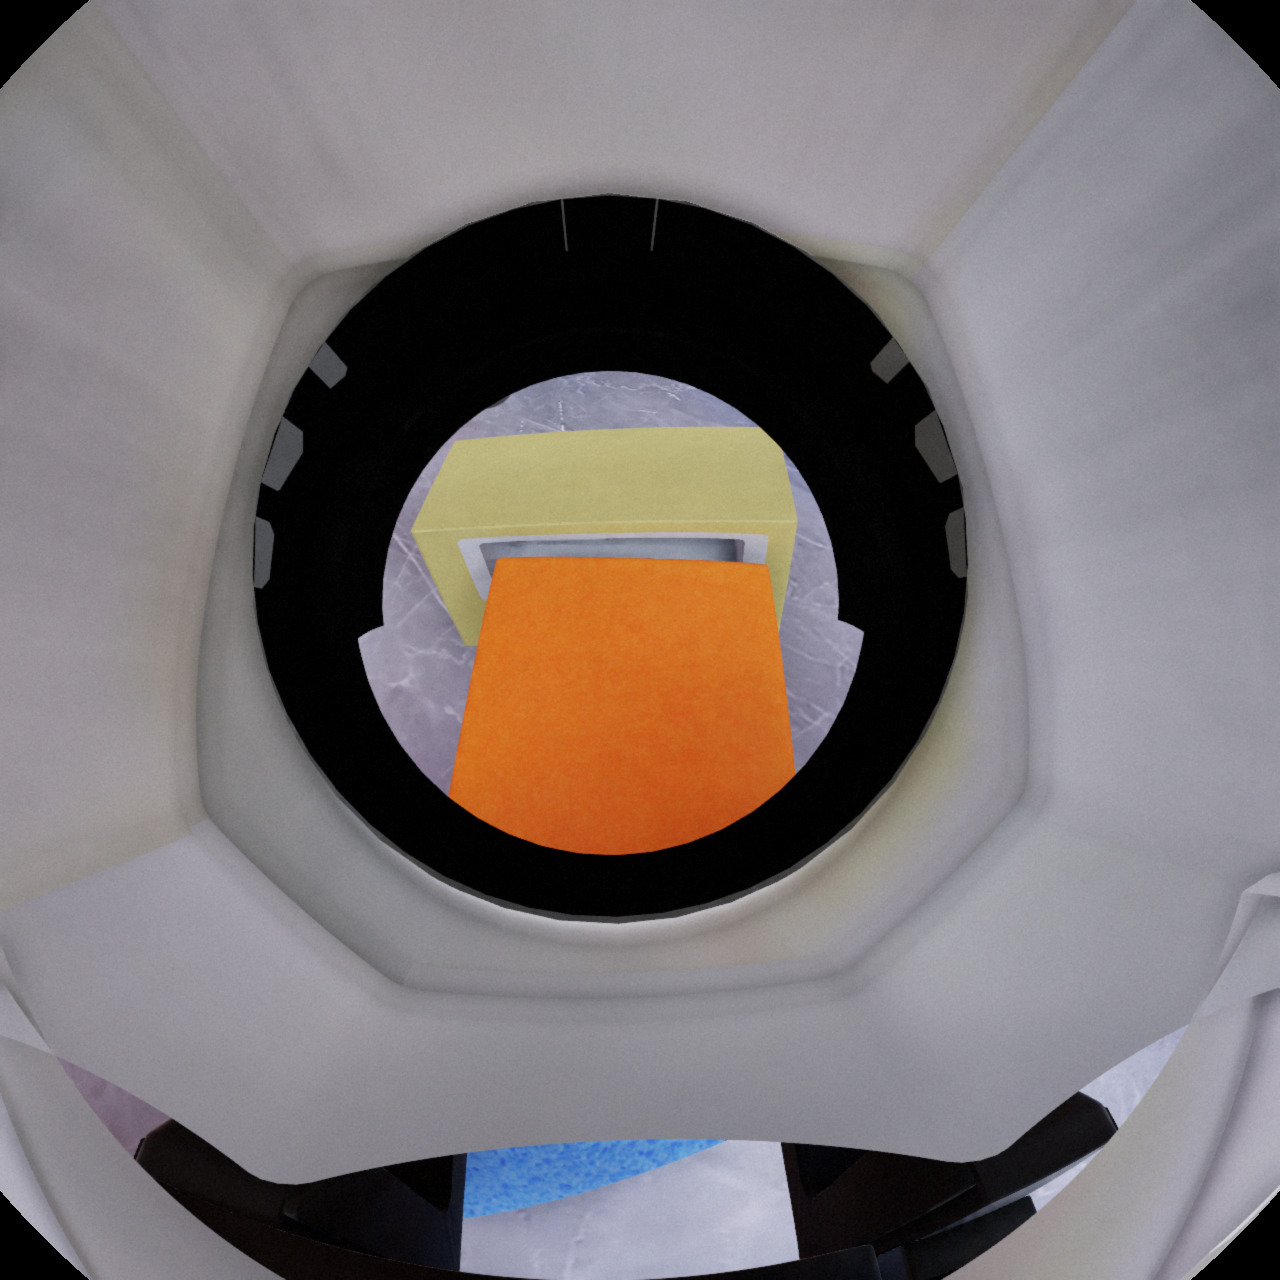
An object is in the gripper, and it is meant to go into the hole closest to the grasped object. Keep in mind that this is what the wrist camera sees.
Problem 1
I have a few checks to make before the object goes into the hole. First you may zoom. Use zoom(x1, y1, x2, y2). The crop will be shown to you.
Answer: zoom(370, 440, 940, 1010)
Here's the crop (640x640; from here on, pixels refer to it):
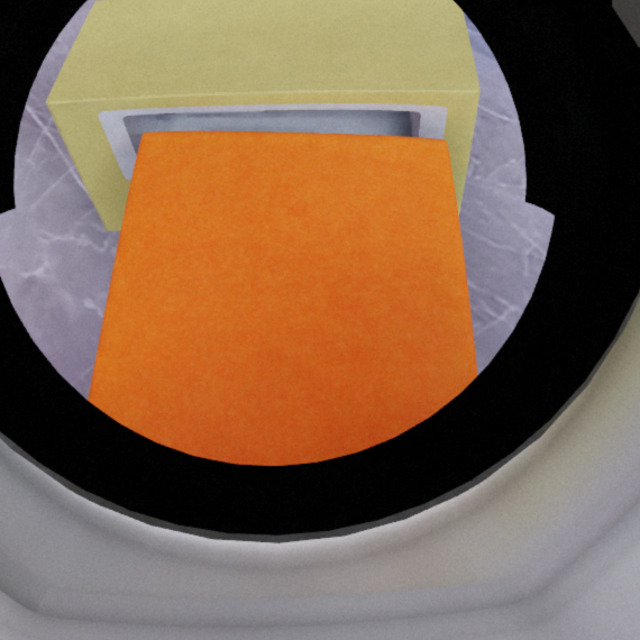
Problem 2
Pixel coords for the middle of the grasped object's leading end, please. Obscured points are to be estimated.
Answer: (294, 159)
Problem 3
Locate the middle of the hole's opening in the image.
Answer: (271, 143)
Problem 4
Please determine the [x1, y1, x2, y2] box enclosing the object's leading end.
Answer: [143, 126, 447, 192]
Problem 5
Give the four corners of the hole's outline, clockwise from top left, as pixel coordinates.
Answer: (121, 115), (421, 108), (416, 173), (143, 175)
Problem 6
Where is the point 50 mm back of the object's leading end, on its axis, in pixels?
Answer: (286, 351)
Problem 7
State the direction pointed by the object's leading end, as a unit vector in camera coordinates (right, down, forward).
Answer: [0.03, -0.79, 0.61]
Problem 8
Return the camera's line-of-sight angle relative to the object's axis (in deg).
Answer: 47°
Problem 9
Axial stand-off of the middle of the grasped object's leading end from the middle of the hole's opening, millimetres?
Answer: 5 mm
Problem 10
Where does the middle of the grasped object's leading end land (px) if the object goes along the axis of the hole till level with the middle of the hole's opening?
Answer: (296, 144)
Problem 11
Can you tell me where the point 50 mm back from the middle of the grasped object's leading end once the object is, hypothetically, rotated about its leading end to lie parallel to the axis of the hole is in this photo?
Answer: (278, 351)
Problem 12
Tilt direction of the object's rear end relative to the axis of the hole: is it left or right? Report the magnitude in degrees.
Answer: Right, 2°
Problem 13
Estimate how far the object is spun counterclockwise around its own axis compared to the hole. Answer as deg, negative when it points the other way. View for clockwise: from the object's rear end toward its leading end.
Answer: -5
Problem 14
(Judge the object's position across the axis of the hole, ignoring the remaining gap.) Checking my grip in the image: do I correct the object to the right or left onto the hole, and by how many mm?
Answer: Left, 6 mm
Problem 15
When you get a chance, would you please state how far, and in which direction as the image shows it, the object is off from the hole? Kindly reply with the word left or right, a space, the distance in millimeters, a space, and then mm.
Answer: right 6 mm
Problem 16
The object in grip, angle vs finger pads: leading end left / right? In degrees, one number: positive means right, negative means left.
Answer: +4
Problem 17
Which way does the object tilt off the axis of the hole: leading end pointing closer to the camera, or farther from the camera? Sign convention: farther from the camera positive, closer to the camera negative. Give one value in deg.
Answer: 0
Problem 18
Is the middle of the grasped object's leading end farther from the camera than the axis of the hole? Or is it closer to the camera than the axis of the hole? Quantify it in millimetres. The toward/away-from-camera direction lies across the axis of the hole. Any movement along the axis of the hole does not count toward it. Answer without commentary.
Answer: Closer, 1 mm
